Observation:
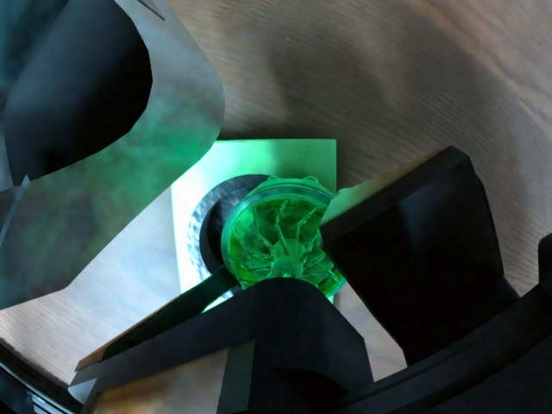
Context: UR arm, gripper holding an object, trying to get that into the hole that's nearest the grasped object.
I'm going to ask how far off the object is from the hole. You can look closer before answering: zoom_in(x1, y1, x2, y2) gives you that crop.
zoom_in(140, 50, 470, 380)
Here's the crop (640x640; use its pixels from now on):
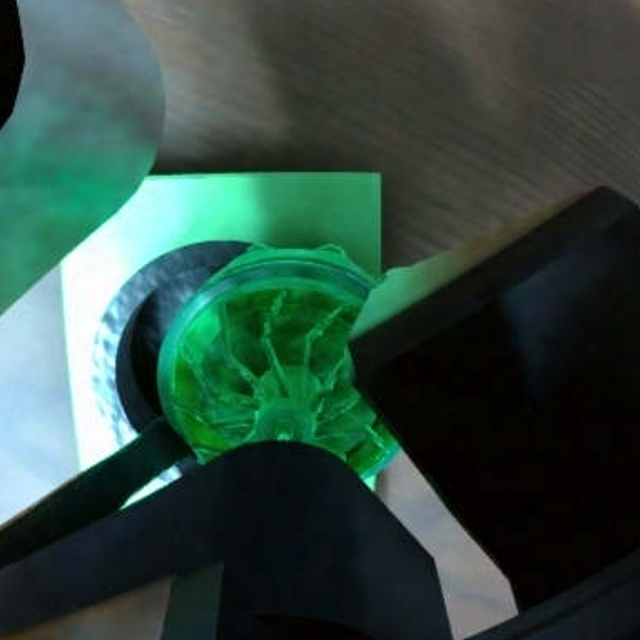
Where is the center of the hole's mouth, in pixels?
(224, 376)
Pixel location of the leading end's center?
(295, 346)
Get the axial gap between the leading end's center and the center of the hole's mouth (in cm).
0.73 cm
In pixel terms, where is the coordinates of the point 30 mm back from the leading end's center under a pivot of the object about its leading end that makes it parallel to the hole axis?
(317, 385)
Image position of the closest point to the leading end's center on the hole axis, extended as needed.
(224, 384)
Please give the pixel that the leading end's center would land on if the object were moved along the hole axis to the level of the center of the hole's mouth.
(291, 340)
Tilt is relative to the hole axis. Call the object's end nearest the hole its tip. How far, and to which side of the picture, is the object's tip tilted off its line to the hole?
10° to the right
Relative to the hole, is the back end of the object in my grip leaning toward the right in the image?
No
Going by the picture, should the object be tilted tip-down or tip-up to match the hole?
tip-down
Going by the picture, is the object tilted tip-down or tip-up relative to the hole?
tip-up
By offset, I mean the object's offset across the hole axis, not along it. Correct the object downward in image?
Yes
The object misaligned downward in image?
No
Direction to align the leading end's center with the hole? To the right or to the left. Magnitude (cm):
left, 1.59 cm
